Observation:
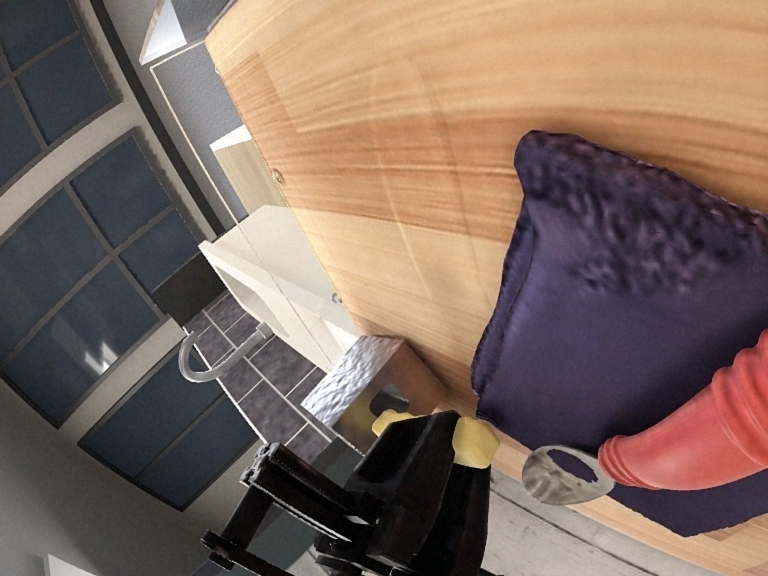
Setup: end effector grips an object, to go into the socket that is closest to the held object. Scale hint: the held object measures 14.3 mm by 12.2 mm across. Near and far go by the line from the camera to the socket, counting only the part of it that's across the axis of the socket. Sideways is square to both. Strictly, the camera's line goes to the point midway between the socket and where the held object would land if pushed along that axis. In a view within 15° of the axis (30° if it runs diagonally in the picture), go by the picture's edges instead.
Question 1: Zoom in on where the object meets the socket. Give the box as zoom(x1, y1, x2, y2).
zoom(300, 320, 490, 510)
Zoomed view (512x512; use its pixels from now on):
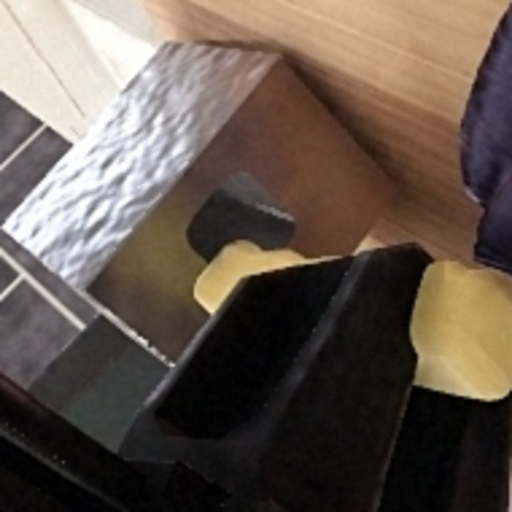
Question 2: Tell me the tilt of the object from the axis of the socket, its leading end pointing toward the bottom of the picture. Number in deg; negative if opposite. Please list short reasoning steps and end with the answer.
Leading end at (232,289)
50 mm back along its center line: (477,333)
If it were straight, that would be at (456,401)
The difference has a component of 70.8 px toward the top of the picture
At about 8.88 px/mm, that's 70.8 / 8.88 = 8.0 mm
Its back end leans asin(8.0 / 50) = 9° that way, so its leading end points toward the bottom of the picture
Final answer: 9
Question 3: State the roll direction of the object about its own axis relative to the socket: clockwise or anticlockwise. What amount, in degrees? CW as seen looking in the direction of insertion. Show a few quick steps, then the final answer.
Across its leading end, its midline runs from (211,318) to (253,261)
Matched to the socket, that would run from (212,319) to (252,261)
So it's rolled about 2° clockwise
Final answer: 2° clockwise
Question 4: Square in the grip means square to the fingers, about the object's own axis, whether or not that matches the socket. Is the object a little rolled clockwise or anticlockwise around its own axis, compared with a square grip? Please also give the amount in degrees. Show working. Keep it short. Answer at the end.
Across its leading end, its midline runs from (211,318) to (253,261)
Square in the fingers, that would run from (213,319) to (251,260)
So it's rolled about 4° clockwise
Final answer: 4° clockwise
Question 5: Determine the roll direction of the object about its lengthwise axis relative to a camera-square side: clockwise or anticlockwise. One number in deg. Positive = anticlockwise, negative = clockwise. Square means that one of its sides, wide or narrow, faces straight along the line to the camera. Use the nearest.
-28
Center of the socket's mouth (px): (242,231)
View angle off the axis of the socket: 33°
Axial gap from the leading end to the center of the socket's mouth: 3.3 mm
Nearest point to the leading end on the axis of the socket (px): (253,236)
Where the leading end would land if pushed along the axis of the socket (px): (222,284)
